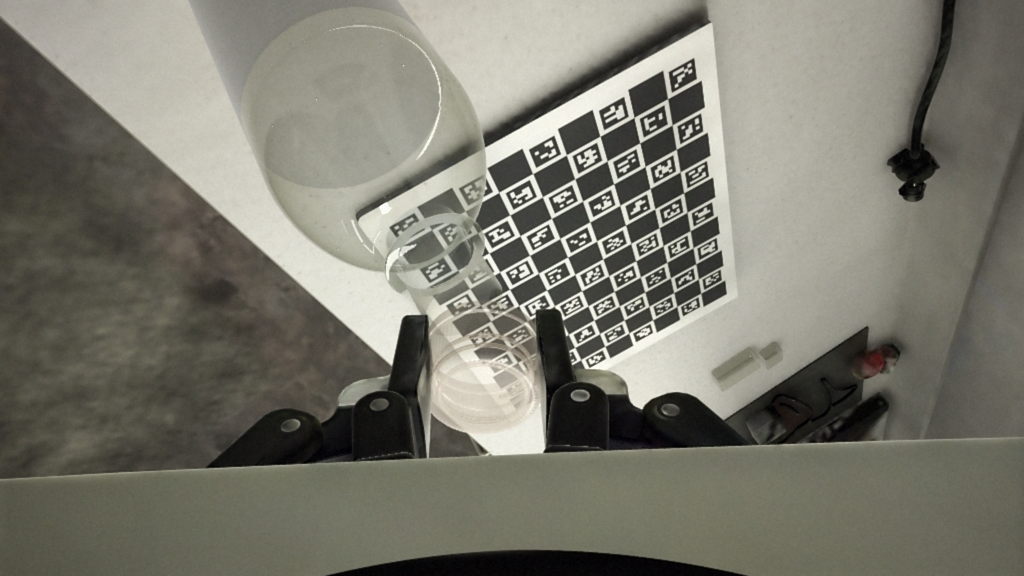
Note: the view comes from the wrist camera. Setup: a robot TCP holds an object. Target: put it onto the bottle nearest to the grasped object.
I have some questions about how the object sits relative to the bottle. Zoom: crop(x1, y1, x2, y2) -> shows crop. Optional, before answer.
crop(330, 200, 580, 450)
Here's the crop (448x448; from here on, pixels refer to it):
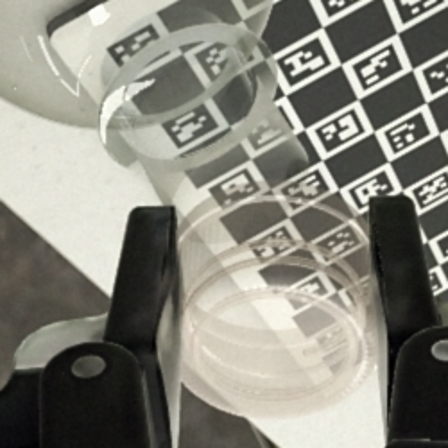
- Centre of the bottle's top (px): (194, 110)
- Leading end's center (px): (273, 258)
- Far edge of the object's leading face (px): (302, 326)
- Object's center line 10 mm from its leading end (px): (274, 305)
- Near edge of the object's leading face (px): (242, 183)
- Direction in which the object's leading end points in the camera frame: [-0.04, -0.63, 0.77]
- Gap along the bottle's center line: 30 mm
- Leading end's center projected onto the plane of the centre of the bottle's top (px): (196, 124)
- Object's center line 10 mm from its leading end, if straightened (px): (302, 307)

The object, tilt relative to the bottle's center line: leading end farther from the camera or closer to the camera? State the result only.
Farther

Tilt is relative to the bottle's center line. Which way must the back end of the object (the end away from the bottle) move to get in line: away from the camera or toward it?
Away from the camera

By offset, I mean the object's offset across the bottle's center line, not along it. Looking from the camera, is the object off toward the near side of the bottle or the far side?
Far side

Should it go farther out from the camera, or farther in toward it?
Farther in toward the camera, 3 mm.

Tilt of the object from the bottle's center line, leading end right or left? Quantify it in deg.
20° right

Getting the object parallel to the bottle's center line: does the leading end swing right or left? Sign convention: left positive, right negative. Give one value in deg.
20
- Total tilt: 26°
